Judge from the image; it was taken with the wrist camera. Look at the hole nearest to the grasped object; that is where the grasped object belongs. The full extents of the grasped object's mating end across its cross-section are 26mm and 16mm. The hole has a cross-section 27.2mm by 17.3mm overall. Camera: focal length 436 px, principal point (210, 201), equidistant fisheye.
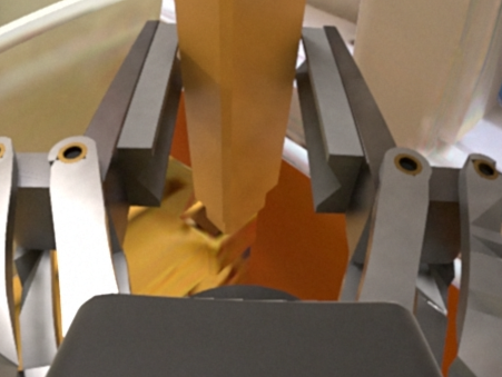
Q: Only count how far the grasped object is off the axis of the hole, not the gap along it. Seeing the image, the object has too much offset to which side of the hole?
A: The right

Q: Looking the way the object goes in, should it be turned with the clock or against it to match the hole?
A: Against it

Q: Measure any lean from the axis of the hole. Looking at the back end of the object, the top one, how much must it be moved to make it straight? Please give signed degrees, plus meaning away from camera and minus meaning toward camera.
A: +13.3°

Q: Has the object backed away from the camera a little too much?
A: No
